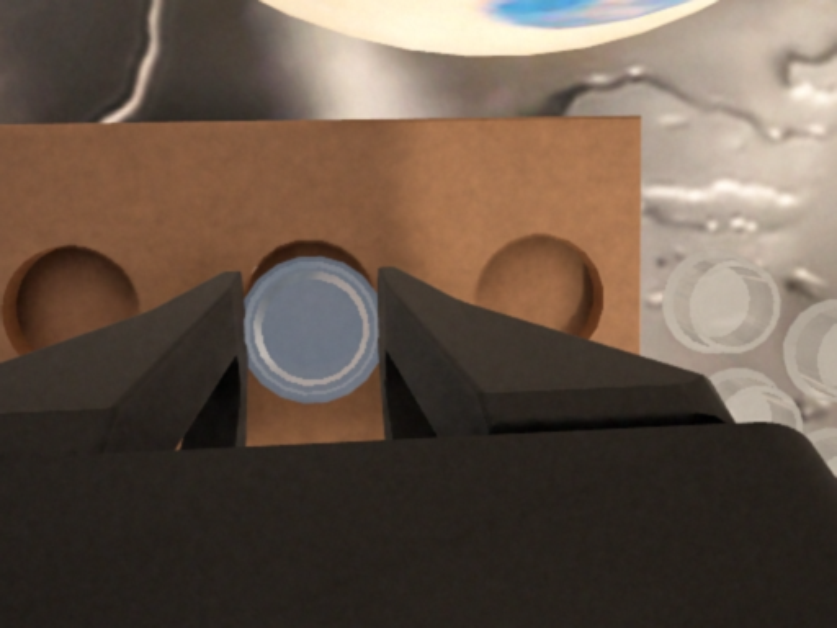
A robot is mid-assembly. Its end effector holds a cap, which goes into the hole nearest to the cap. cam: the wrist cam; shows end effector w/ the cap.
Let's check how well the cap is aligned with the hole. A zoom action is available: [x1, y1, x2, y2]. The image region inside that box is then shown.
[210, 140, 470, 400]
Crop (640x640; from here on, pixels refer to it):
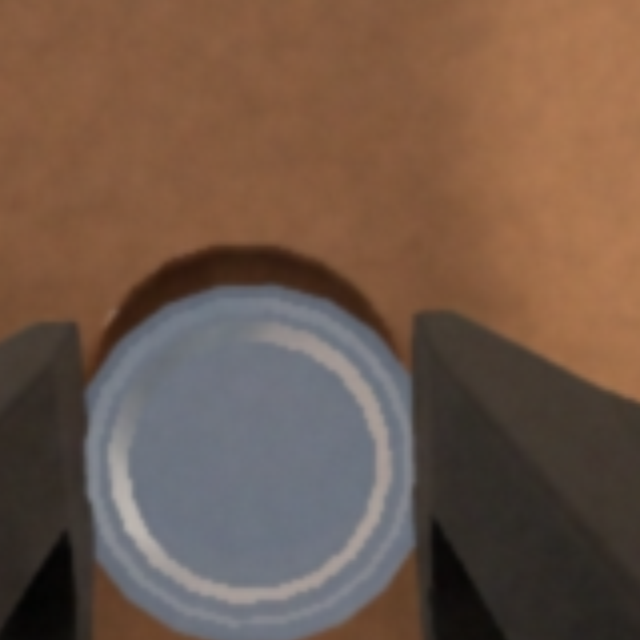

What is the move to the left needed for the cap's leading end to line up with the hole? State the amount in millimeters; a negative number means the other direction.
1.6

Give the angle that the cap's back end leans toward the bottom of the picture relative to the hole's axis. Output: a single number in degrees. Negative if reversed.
-8

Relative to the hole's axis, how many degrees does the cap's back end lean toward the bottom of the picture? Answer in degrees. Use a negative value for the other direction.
-8
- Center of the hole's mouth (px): (245, 407)
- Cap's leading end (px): (253, 465)
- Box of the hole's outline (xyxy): [80, 243, 407, 569]
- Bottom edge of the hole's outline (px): (247, 571)
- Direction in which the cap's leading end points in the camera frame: [-0.10, 0.03, 0.99]
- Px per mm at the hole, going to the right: 13.1
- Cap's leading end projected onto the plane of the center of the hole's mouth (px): (266, 416)
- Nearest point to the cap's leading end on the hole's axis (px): (228, 454)
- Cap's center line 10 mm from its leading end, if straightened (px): (248, 486)
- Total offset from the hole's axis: 1.7 mm
